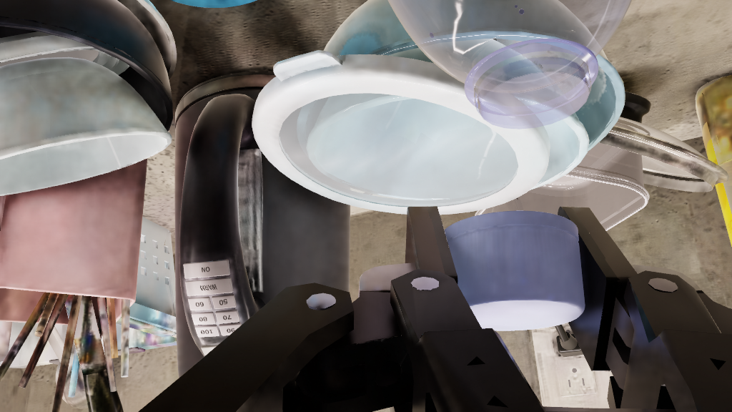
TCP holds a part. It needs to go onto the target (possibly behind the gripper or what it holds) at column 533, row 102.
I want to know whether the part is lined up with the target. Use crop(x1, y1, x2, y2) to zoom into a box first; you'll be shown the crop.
crop(350, 10, 720, 380)
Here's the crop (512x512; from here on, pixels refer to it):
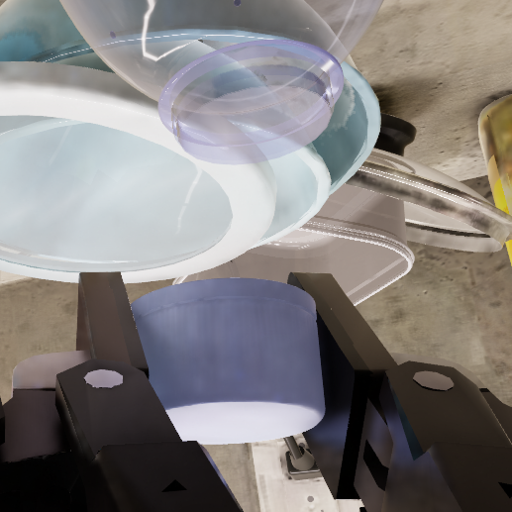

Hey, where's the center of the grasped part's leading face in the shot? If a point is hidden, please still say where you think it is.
(218, 311)

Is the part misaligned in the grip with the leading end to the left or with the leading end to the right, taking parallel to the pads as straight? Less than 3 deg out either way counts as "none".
none

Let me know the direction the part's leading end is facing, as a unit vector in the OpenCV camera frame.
[0.00, -0.93, 0.38]

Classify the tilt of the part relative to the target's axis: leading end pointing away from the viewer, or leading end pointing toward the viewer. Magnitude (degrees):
toward, 0.2 deg

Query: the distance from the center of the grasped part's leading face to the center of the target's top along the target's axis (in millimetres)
29.7 mm

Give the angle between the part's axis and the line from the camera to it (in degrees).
70.6 deg

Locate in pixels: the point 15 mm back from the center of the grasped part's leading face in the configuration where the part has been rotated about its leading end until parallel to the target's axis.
(230, 402)

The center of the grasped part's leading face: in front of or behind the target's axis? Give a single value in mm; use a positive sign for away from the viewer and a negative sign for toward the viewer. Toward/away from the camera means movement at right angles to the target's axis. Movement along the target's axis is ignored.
4.4

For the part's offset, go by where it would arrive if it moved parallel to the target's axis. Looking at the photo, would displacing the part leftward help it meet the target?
No

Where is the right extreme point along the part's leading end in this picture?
(316, 303)

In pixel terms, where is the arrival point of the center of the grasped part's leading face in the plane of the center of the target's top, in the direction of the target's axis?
(196, 151)

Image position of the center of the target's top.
(253, 128)

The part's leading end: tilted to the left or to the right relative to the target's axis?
right

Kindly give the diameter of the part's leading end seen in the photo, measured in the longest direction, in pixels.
191 px

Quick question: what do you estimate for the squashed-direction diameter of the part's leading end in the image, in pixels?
63 px

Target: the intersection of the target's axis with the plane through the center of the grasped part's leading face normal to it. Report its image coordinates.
(280, 293)
